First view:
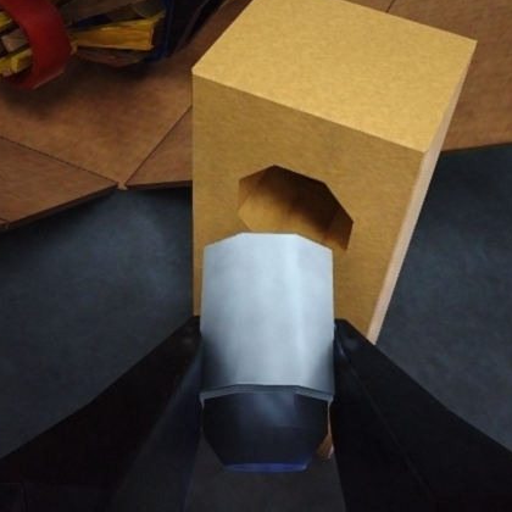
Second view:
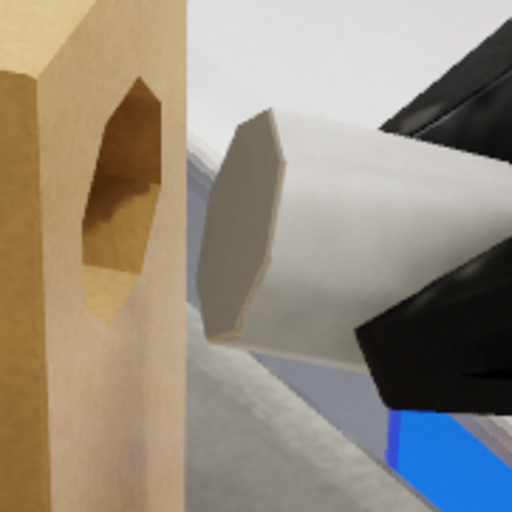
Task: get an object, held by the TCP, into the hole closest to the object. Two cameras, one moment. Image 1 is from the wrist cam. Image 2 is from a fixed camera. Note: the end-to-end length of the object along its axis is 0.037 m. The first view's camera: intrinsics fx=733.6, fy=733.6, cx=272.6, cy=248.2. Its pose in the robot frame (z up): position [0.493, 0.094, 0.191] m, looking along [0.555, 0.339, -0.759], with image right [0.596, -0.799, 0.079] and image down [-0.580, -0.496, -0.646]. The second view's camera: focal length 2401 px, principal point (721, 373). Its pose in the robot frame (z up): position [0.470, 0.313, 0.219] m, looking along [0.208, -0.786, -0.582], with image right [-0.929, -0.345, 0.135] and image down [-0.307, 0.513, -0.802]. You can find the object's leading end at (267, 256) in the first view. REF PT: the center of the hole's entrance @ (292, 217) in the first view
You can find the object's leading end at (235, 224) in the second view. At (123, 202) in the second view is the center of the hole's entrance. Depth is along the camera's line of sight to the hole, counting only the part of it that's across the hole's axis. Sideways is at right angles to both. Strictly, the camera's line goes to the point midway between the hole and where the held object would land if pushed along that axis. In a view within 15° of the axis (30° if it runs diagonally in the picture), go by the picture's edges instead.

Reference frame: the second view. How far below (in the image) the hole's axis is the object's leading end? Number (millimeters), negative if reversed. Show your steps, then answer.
Leading end at (235, 224), hole at (123, 202)
Gap along the axis ≈ 11.1 mm
Pushed straight in, it lands at (122, 203)
Its miss has a component of 0.4 px down in the image
Scale that way ≈ 10.34 px/mm
Offset = 0.4 / 10.34 = 0.0 mm
Final answer: 0.0
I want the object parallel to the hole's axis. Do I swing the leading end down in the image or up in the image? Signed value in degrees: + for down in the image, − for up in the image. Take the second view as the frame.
2
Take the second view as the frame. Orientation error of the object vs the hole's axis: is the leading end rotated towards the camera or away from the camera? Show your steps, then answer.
If it were straight, the object would be seen about 77° from end-on
It's seen about 107° from end-on
Its tail end leans 107 - 77 = 30° away from the camera, so its leading end points towards the camera
Final answer: Towards
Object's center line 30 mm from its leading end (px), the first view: (265, 424)
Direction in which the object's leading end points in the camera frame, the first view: [0.01, -0.92, 0.38]
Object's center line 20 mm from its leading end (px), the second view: (425, 265)
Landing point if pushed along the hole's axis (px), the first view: (291, 216)
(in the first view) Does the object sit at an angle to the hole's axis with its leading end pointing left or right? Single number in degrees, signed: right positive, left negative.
-27
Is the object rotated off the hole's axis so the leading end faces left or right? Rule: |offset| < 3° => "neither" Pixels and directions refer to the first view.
Left
